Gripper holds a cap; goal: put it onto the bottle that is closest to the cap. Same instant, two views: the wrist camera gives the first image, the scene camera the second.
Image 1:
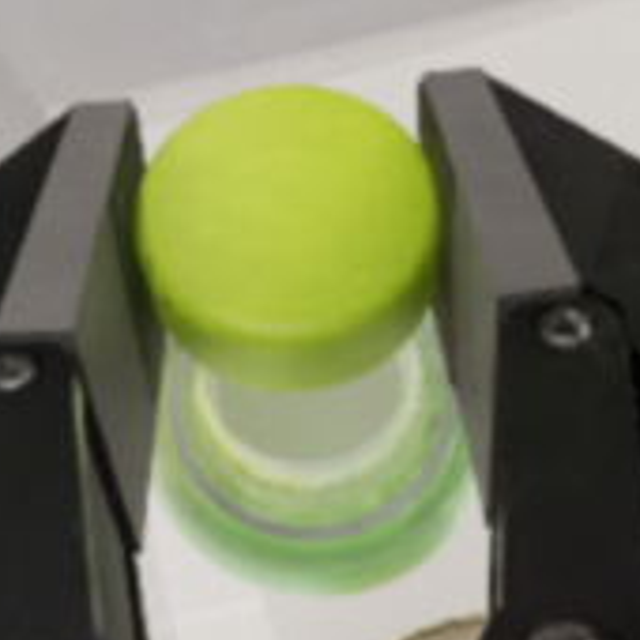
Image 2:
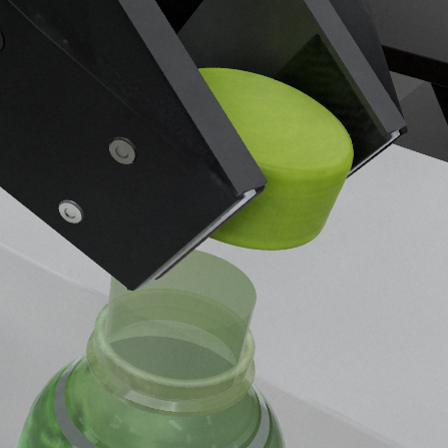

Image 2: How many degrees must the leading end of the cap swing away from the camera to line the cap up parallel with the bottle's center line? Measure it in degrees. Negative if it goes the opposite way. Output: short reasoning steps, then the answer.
Leading end at (233, 187)
10 mm back along its center line: (255, 130)
If it were straight, that would be at (246, 125)
The difference has a component of 2.4 px towards the camera
At about 2.63 px/mm, that's 2.4 / 2.63 = 0.9 mm
Its rear end leans asin(0.9 / 10) = 5° that way, so its leading end points away from the camera
Answer: -5
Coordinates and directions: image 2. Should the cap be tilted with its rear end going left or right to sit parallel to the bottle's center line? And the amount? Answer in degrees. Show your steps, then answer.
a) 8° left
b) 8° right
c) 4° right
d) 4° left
Leading end at (233, 187)
10 mm back along its center line: (255, 130)
If it were straight, that would be at (246, 125)
The difference has a component of 9.7 px right
At about 6.9 px/mm, that's 9.7 / 6.9 = 1.4 mm
Its rear end leans asin(1.4 / 10) = 8° that way, so its leading end points left
Answer: a
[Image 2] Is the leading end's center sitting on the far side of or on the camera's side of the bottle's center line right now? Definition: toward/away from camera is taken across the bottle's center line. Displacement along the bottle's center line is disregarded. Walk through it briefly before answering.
Image 2: leading end at (233, 187), bottle at (183, 285)
Image 1: leading end at (292, 260), bottle at (305, 360)
Let g be the gap along the axis, d the offset away from image 2's camera, and s the offset to the right in image 2
s ≈ 4.9 mm
In image 2 it looks 16.0 mm out along the axis: 0.84 g + 0.54 d - 0.01 s = 16.0
In image 1 it looks 0.6 mm across the axis (right is positive): -0.87 d - 0.49 s = 0.6
Solving: g = 21.3 mm, d = -3.4 mm
Answer: camera's side
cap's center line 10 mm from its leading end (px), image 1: (285, 211)
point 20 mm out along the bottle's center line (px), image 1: (297, 318)
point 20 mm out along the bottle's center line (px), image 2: (202, 179)
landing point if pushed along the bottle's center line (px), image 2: (209, 301)
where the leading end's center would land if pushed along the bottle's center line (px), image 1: (301, 314)
